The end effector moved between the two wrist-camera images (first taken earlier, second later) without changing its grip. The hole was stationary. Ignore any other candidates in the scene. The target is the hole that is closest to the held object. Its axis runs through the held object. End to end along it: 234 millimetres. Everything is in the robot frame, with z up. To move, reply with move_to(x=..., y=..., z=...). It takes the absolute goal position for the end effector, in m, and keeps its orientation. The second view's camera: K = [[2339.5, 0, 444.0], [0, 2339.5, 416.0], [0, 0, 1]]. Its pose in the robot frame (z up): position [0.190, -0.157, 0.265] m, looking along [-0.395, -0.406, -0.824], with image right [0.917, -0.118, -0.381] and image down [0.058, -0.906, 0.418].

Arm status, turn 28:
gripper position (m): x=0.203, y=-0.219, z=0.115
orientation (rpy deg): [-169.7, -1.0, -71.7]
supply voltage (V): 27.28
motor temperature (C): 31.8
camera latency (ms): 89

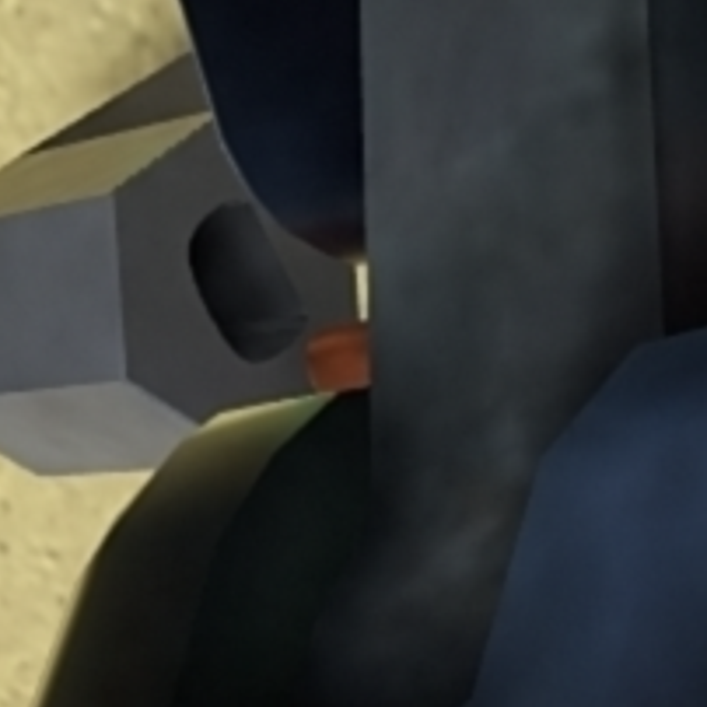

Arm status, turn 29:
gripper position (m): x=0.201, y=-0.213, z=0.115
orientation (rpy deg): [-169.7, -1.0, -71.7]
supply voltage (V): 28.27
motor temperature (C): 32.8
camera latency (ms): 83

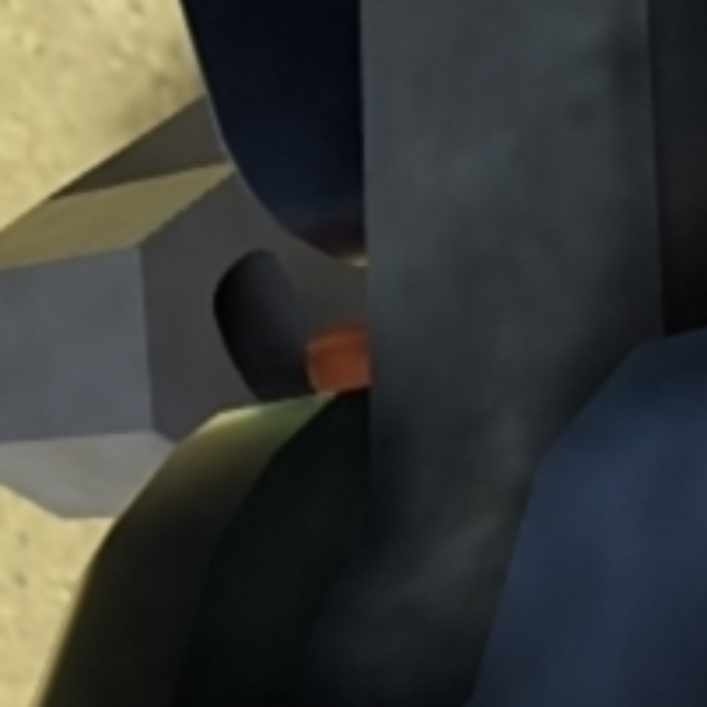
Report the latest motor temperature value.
32.8 C

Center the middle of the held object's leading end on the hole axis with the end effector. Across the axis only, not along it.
move_to(x=0.199, y=-0.207, z=0.117)
